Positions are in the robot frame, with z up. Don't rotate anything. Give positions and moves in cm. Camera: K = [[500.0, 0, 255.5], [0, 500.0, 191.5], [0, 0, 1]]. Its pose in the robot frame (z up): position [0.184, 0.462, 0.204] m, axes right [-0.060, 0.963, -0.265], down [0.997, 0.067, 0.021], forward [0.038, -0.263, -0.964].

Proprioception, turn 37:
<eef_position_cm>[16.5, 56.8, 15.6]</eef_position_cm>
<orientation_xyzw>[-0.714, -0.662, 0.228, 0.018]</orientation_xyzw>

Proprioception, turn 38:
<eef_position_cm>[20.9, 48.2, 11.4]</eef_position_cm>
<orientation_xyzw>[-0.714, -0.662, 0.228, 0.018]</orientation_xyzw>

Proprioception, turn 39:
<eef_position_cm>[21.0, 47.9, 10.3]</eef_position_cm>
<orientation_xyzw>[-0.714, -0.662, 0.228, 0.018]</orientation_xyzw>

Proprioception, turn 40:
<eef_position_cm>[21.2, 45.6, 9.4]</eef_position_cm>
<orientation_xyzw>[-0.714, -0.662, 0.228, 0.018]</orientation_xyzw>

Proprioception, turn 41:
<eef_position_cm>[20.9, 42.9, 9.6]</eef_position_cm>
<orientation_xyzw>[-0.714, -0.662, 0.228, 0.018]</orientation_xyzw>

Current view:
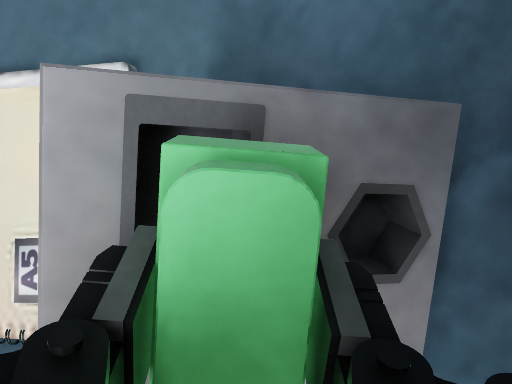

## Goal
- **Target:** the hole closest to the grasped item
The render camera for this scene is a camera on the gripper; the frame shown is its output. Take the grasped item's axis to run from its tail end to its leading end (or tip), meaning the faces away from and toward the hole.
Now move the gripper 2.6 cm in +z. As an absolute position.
[20.9, 42.9, 12.2]

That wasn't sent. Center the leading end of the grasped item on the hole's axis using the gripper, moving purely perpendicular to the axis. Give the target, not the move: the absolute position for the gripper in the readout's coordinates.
[20.9, 42.5, 9.9]
